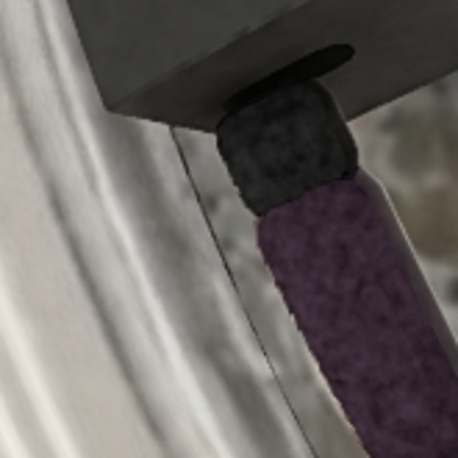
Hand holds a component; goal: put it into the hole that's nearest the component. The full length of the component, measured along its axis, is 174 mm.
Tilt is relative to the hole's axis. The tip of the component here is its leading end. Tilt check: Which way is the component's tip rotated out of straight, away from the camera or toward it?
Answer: The tip is rotated 7° toward the camera.

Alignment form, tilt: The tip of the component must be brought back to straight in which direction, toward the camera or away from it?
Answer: The tip must be brought back 7° away from the camera.

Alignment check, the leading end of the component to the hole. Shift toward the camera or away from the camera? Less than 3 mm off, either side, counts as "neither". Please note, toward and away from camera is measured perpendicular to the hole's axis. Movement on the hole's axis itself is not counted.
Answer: neither

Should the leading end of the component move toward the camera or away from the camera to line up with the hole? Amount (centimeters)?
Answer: away, 0.2 cm
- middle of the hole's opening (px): (289, 79)
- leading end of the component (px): (263, 94)
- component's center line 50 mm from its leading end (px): (411, 401)
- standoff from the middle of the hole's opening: 0.1 cm
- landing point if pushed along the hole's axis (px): (261, 89)
